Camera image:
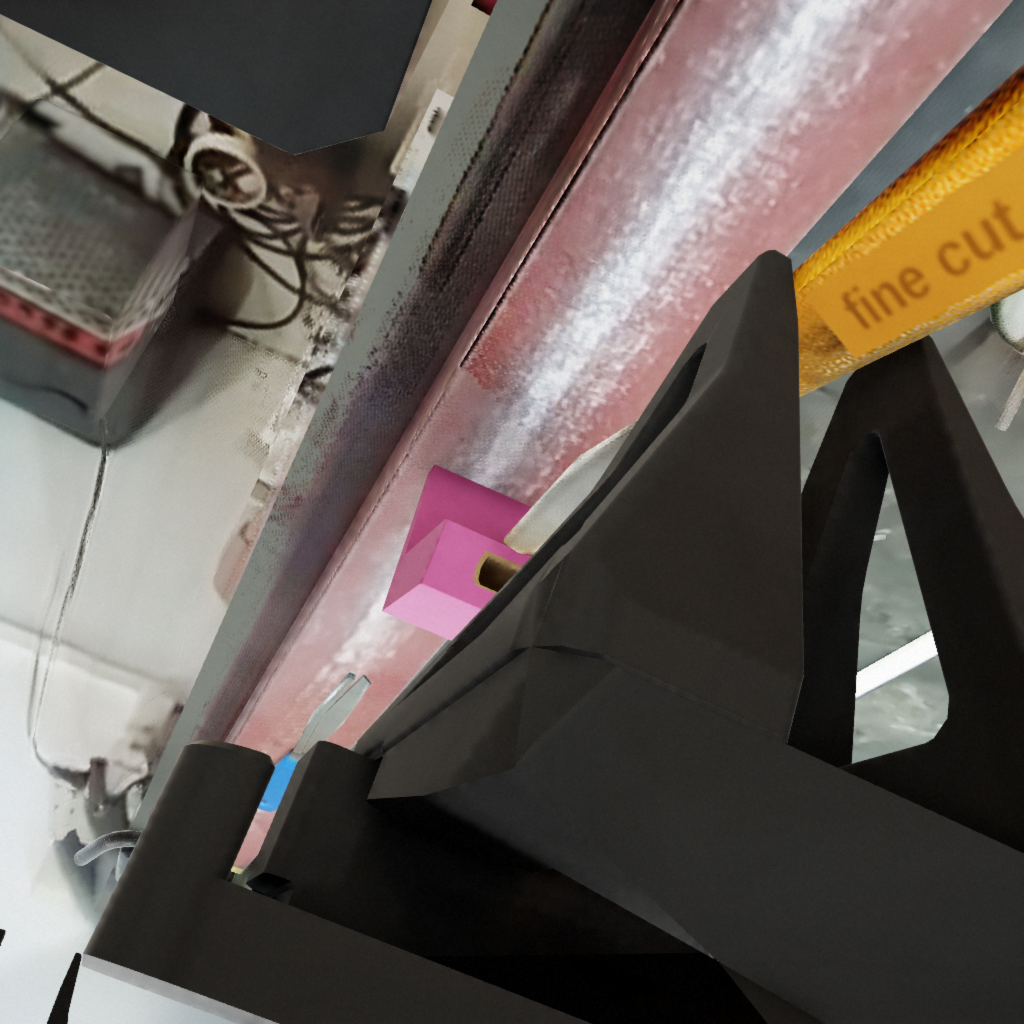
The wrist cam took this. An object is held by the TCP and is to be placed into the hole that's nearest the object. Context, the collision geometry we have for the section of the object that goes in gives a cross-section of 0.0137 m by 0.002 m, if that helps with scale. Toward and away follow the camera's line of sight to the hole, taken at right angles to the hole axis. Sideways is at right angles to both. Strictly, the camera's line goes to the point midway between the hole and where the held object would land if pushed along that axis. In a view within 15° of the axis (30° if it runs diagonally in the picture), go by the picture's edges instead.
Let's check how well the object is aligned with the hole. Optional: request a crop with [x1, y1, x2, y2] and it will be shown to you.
[420, 450, 640, 670]
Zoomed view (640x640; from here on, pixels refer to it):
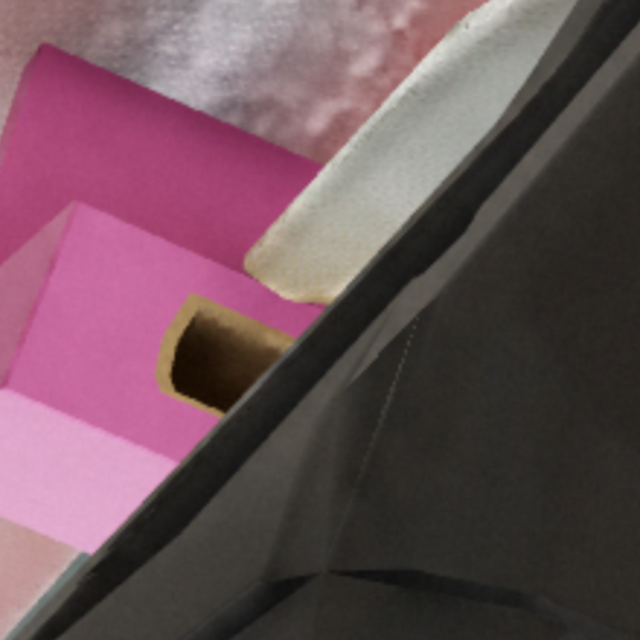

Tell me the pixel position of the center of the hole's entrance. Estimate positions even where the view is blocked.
(282, 388)

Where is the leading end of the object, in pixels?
(278, 286)

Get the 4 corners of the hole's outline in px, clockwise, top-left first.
(193, 299), (400, 390), (370, 476), (161, 385)

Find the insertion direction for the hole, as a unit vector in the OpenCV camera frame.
[-0.30, 0.22, 0.93]

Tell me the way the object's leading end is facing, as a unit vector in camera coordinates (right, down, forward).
[-0.30, 0.24, 0.92]

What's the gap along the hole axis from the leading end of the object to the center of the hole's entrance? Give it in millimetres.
1.8 mm

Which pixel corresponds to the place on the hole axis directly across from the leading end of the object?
(288, 385)

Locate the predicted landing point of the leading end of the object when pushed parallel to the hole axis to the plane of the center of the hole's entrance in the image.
(272, 290)

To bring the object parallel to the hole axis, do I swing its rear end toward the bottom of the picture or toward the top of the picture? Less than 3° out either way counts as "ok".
ok

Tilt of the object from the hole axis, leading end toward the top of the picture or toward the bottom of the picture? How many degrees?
1° down

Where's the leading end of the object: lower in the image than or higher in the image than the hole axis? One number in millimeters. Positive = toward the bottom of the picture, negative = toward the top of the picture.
-7.6

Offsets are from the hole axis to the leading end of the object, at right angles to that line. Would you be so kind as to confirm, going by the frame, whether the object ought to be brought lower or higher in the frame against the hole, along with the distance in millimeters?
Lower, 7.6 mm

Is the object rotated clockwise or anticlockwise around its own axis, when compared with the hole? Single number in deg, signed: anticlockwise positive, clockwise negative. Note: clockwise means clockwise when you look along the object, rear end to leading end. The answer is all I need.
0

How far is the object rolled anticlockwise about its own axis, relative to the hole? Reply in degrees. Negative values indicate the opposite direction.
0
